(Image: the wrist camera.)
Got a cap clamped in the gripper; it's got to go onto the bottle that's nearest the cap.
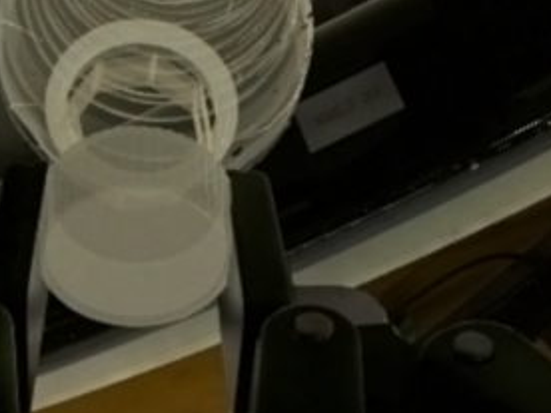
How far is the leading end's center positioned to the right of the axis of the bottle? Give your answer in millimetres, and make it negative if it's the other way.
+1.8

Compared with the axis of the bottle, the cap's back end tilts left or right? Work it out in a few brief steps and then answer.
Leading end at [136, 201]
10 mm back along its center line: [136, 245]
If it were straight, that would be at [131, 236]
The difference has a component of 6.4 px right
At about 6.97 px/mm, that's 6.4 / 6.97 = 0.9 mm
Its back end leans asin(0.9 / 10) = 5° that way, so its leading end points left
Answer: right

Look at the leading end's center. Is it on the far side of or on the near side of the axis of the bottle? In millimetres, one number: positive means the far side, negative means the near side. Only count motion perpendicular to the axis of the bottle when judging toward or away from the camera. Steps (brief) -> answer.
Leading end at [136, 201], bottle at [134, 146]
Gap along the axis ≈ 5.0 mm
Pushed straight on, it lands at [139, 186]
Its miss has a component of 38.6 px to the far side
Scale that way ≈ 5.64 px/mm
Offset = 38.6 / 5.64 = 6.8 mm
Answer: +6.8

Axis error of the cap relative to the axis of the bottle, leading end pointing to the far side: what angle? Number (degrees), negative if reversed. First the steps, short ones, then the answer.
Leading end at [136, 201]
10 mm back along its center line: [136, 245]
If it were straight, that would be at [131, 236]
The difference has a component of 9.2 px to the far side
At about 5.8 px/mm, that's 9.2 / 5.8 = 1.6 mm
Its back end leans asin(1.6 / 10) = 9° that way, so its leading end points to the near side
Answer: -9

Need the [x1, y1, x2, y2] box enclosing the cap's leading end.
[40, 124, 232, 270]

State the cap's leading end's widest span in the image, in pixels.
192

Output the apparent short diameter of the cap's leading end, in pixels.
146

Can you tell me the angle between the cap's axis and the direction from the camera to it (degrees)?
40

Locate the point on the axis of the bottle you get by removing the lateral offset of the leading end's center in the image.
[131, 161]
